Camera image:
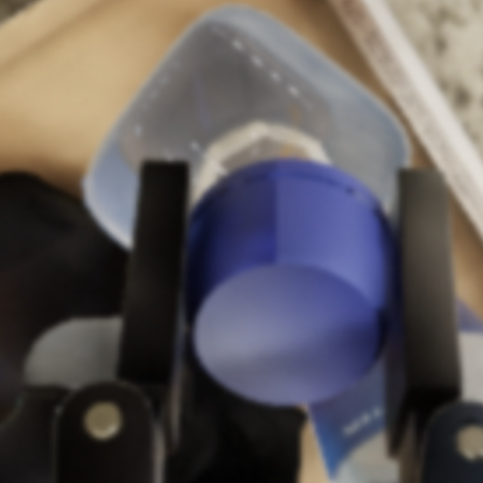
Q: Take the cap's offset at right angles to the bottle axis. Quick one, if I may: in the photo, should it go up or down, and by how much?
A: Up, 2.8 mm
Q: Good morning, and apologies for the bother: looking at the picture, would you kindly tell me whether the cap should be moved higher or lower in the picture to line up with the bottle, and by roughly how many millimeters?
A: Higher, by 2.8 mm
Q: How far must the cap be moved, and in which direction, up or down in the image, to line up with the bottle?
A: 2.8 mm up
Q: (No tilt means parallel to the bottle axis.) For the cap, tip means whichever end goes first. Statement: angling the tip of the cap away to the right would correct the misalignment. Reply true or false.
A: false
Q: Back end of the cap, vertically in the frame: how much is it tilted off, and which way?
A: 26°, down
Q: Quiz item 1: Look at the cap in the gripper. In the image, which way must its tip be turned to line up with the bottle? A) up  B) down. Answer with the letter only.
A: B
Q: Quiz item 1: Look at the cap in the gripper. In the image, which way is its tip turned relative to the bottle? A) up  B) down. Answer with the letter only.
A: A
